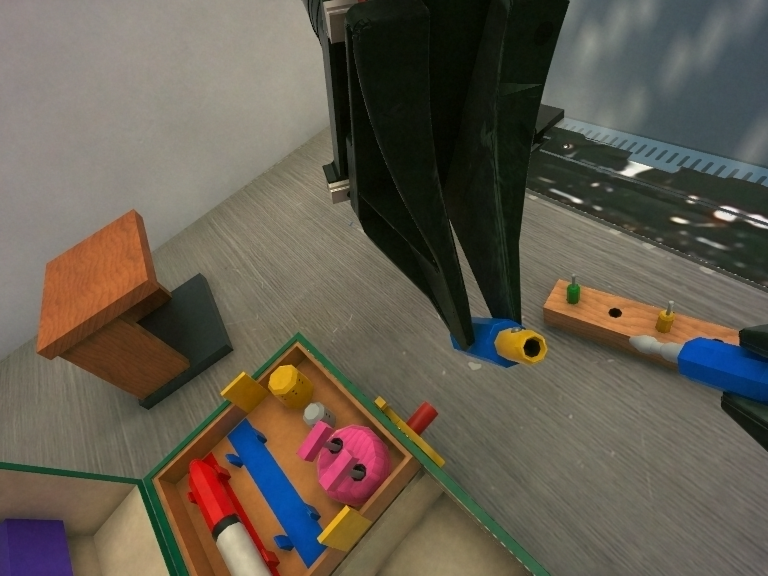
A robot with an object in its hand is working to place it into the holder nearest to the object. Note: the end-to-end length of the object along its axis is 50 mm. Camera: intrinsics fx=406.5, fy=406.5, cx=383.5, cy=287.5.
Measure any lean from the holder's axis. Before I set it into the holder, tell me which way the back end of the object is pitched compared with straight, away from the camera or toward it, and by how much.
Away from the camera by 3°
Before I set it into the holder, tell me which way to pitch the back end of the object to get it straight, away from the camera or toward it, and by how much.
Toward the camera by 3°
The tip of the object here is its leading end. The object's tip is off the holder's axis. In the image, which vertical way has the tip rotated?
Up
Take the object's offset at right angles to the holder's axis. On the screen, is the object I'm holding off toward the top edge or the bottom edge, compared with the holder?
top
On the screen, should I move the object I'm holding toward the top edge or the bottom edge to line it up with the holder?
bottom
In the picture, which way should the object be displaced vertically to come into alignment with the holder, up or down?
Down
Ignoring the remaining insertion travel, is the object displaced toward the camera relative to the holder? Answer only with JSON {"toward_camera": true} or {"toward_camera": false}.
{"toward_camera": false}
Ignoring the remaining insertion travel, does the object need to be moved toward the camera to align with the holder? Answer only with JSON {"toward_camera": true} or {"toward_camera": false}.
{"toward_camera": true}
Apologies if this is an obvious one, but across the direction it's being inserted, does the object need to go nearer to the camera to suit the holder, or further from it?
nearer
